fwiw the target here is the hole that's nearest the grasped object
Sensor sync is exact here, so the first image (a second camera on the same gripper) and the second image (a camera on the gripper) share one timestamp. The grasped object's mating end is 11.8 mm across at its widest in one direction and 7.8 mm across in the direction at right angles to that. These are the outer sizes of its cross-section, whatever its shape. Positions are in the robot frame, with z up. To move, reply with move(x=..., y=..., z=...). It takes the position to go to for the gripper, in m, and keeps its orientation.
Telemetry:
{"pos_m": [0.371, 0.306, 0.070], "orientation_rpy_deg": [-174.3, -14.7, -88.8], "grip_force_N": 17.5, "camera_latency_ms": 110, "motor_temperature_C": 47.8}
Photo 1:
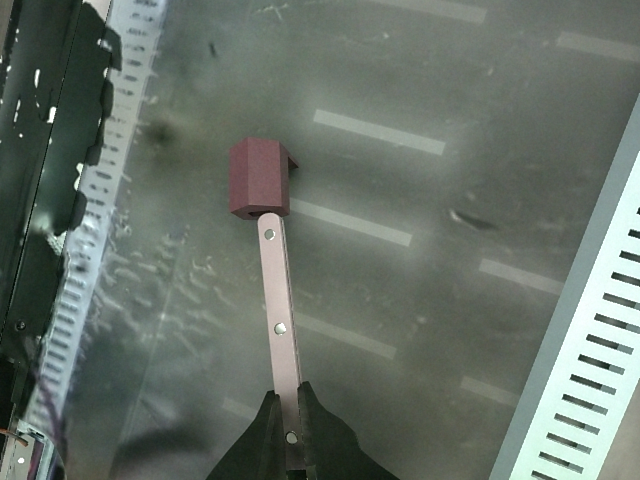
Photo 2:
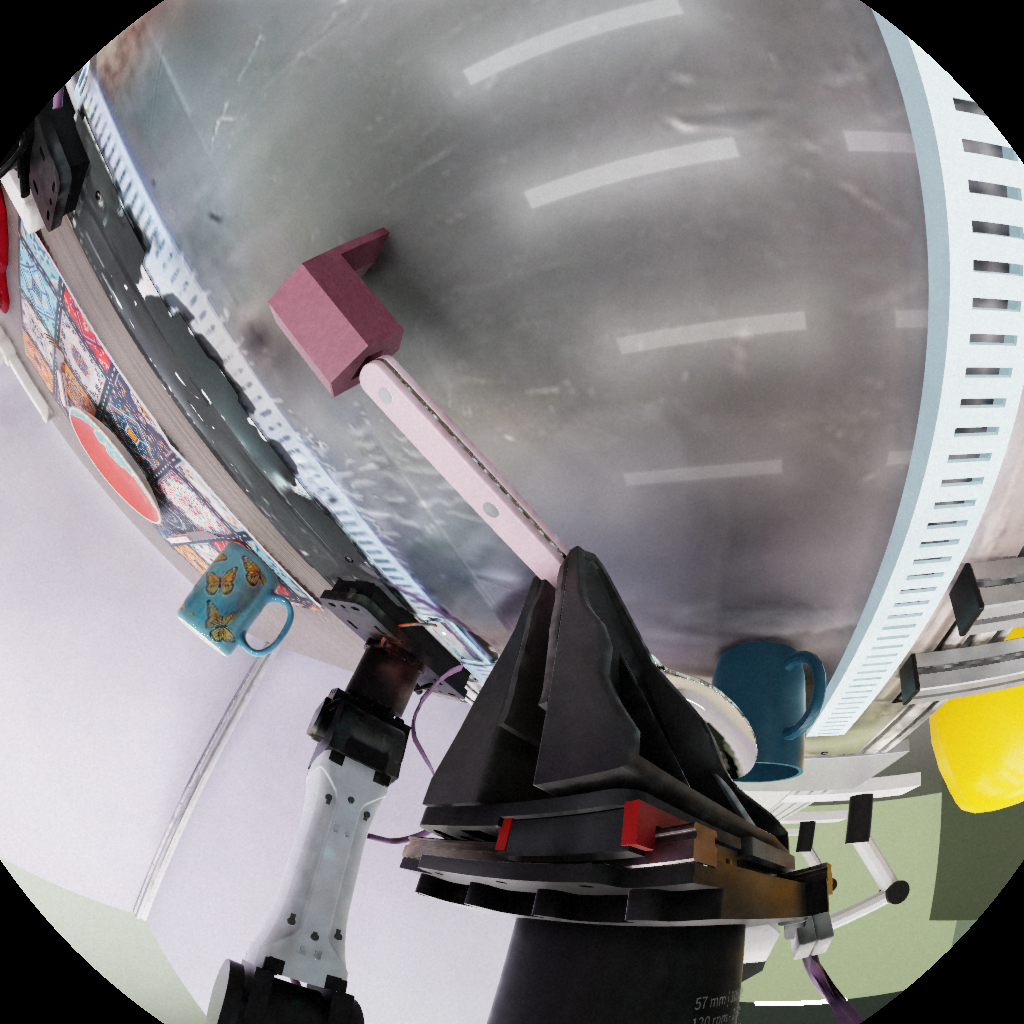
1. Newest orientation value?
[-174.3, -14.7, -88.8]
